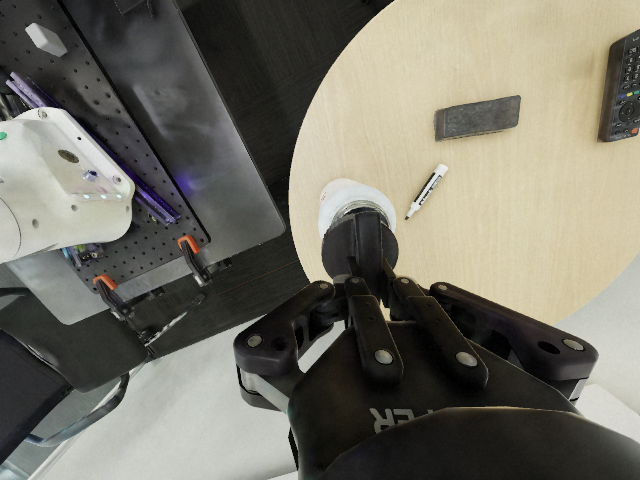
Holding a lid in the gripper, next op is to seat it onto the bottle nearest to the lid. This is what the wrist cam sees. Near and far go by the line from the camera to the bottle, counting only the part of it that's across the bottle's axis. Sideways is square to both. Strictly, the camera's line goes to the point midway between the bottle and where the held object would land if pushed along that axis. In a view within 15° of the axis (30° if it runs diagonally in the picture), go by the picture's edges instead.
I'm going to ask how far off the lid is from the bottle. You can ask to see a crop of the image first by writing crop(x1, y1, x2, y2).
crop(270, 180, 420, 330)
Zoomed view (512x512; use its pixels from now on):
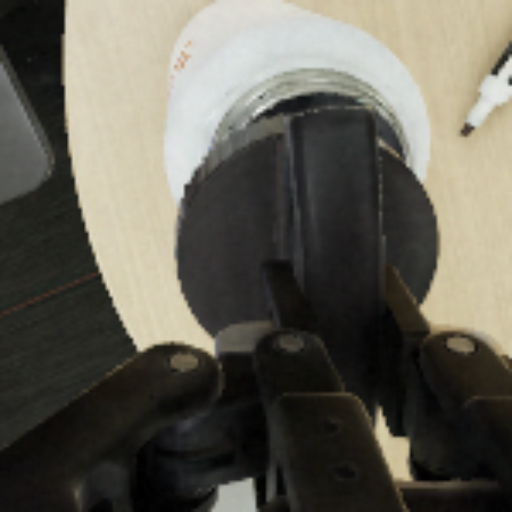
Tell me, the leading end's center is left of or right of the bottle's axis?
Left
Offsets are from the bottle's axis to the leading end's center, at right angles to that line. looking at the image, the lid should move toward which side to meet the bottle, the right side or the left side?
the right side
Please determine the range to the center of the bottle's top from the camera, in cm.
22.1 cm
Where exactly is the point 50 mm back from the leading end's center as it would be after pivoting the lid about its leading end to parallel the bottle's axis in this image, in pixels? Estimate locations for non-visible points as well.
(329, 306)
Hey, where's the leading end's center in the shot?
(294, 228)
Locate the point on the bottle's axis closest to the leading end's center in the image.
(323, 196)
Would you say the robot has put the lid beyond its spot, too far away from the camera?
Yes
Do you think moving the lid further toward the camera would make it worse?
No
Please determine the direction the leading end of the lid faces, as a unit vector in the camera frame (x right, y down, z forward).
[0.01, -0.32, 0.95]
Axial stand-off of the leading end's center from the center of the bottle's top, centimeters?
Hard to tell from this far: about 0.80 to 3.10 cm. A closer look would settle it.
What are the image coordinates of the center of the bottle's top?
(315, 183)
